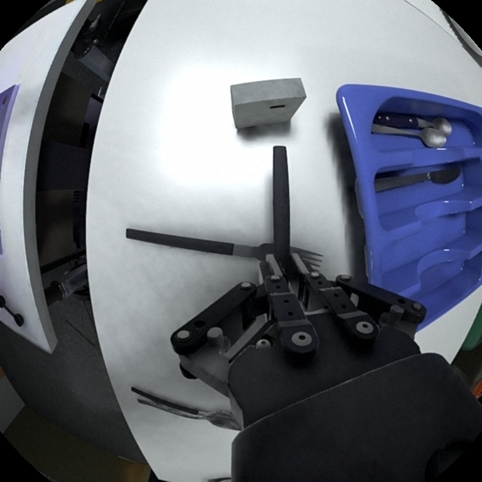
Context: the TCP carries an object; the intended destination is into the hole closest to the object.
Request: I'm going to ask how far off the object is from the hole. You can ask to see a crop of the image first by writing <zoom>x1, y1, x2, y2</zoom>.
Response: <zoom>200, 70, 330, 200</zoom>
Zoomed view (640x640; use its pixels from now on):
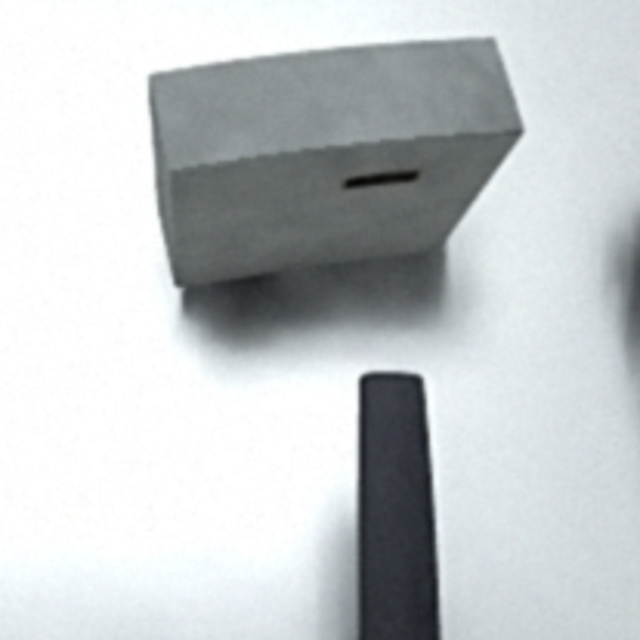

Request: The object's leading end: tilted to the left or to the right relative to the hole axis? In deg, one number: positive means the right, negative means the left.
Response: 10

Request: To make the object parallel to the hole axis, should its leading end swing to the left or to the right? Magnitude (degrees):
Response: 10 deg left

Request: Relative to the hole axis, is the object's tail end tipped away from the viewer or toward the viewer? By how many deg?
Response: 1 deg away

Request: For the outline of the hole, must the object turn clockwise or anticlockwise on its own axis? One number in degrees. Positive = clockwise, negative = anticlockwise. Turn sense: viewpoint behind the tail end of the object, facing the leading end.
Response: -1

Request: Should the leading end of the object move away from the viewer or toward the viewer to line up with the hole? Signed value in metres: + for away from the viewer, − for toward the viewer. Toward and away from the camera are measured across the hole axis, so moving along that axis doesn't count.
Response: 0.0052

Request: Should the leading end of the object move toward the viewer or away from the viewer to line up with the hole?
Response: Away

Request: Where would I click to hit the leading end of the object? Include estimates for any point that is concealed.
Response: (390, 372)

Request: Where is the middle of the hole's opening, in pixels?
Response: (381, 179)

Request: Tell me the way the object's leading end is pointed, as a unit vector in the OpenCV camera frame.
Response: [-0.04, -0.96, -0.27]

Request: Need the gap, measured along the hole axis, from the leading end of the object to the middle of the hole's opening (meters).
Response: 0.0328

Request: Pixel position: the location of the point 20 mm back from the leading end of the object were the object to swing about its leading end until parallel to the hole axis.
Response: (419, 502)

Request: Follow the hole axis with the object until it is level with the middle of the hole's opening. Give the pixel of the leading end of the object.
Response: (341, 175)
